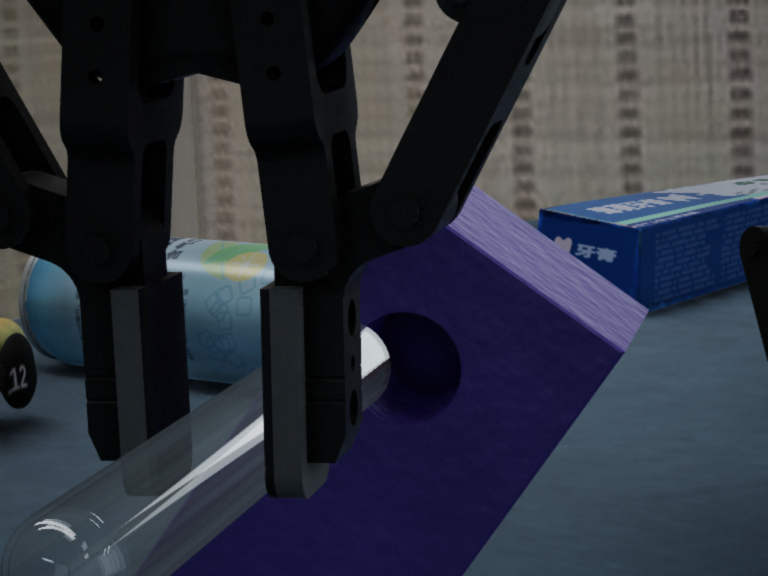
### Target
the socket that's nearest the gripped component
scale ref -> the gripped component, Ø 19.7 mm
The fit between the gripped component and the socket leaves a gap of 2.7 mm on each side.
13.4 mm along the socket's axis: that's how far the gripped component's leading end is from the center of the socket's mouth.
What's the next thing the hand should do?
Move the gripped component 10.2 mm to the right and 2.8 mm toward the bottom of the picture. Then push it straight in.
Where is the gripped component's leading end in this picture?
x=346, y=365
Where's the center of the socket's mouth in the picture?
x=404, y=368
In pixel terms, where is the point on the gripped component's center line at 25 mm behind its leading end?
x=320, y=385
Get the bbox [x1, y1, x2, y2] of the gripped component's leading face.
[301, 320, 391, 410]
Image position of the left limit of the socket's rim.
x=348, y=366
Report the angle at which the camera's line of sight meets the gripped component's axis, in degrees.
15
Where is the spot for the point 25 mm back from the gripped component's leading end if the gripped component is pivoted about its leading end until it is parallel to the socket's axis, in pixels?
x=320, y=388
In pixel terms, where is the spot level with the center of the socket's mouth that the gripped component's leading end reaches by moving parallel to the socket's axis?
x=359, y=354
